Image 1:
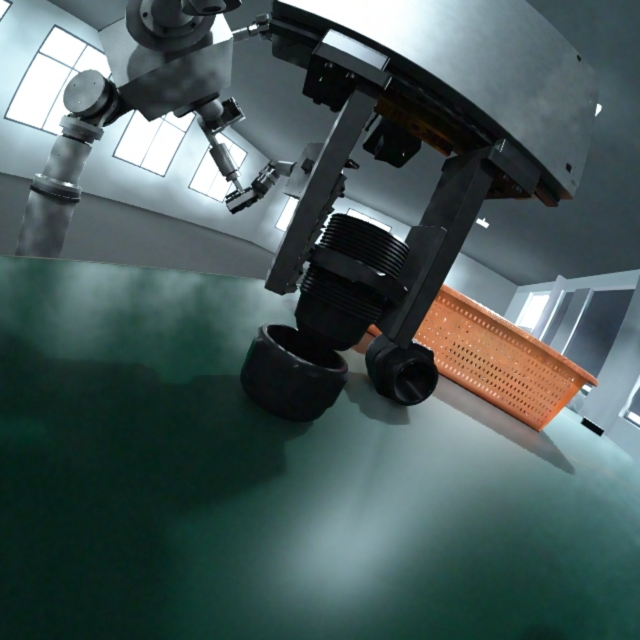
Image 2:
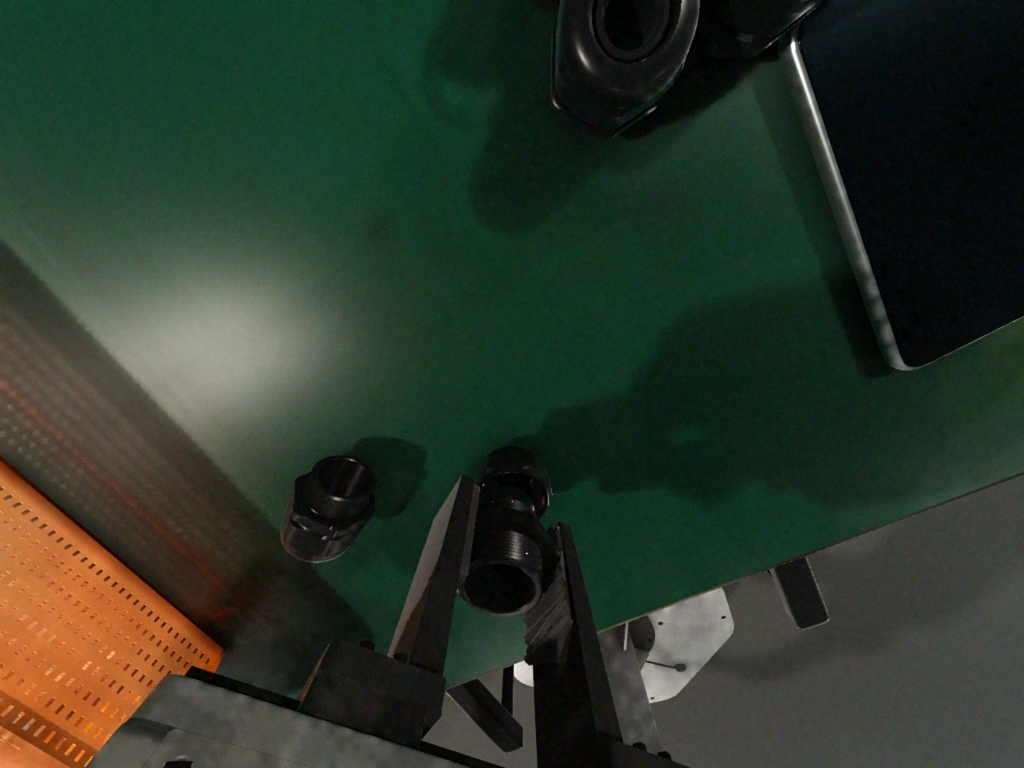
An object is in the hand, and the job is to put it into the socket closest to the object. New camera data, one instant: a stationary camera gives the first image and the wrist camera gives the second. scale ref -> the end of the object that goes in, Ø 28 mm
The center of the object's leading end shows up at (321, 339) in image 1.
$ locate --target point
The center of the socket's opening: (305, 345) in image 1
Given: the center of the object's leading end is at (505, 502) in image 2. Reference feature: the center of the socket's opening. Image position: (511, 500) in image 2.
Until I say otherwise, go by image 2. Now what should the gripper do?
Swing the object's tail end 4° towards the camera, pivoting on its leading end. Shift the object 2.9 mm right and 3.2 mm away from the camera. Then slide it straight in.
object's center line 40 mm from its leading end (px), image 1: (365, 244)
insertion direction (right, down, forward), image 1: [-0.44, 0.88, 0.19]
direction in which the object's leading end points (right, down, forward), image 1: [-0.41, 0.90, 0.14]
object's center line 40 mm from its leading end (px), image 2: (500, 576)
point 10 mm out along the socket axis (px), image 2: (510, 514)
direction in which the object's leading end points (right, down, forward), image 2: [0.03, -0.41, 0.91]
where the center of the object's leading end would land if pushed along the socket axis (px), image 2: (506, 495)
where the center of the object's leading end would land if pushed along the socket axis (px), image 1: (315, 350)
